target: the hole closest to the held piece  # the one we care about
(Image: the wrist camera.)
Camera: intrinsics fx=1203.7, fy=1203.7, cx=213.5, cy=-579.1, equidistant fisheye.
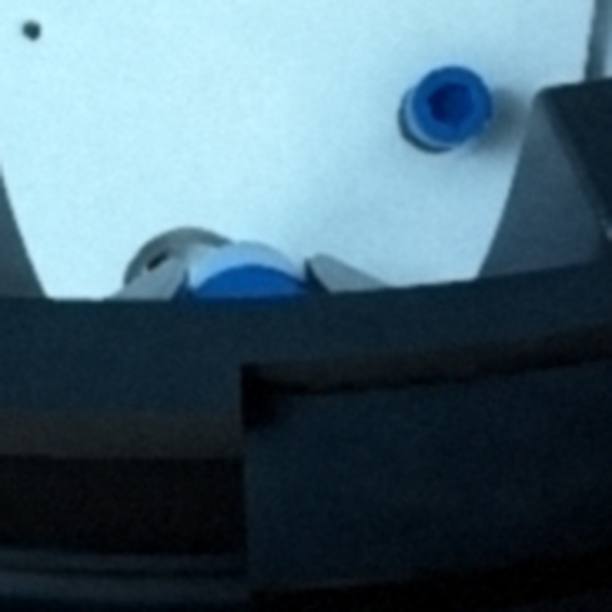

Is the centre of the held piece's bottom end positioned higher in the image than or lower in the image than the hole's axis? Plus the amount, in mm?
1 mm higher
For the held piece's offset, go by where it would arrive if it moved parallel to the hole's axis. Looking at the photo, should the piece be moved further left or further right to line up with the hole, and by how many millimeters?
Further left, 9 mm
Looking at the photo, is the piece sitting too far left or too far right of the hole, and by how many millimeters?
Too far right, 9 mm
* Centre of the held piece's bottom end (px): (246, 290)
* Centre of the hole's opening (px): (191, 293)
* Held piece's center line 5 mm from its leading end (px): (247, 293)
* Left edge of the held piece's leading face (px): (192, 290)
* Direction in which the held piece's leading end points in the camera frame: [0.02, 0.58, 0.81]
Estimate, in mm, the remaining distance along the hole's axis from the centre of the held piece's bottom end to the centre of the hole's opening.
Can't tell exactly when looking along the axis: roughly 5 to 26 mm. A look from the side would help.
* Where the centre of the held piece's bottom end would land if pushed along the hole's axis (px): (246, 287)
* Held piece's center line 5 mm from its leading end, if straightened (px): (246, 291)
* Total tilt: 3.8°
